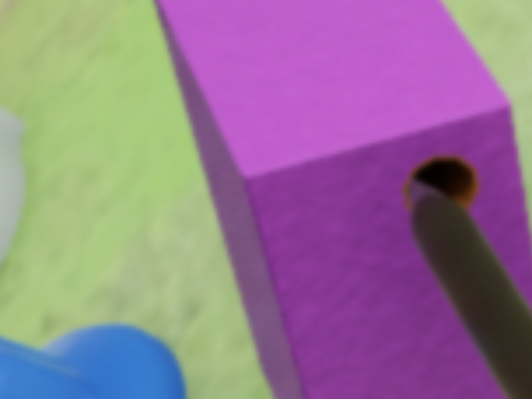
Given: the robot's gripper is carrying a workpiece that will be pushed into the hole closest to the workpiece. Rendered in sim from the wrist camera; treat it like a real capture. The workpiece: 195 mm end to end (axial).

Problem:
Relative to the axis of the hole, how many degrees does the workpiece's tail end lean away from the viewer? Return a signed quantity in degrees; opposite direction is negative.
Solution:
-1
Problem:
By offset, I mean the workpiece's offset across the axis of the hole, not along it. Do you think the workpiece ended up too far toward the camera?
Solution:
Yes
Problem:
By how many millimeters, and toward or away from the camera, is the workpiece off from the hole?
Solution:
8 mm toward the camera.
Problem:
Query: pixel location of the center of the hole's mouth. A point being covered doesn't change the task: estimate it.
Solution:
[441, 189]
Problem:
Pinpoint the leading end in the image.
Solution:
[410, 176]
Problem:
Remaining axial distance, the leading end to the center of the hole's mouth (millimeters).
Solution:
7 mm
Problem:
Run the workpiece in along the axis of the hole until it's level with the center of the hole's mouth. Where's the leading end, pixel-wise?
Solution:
[389, 141]
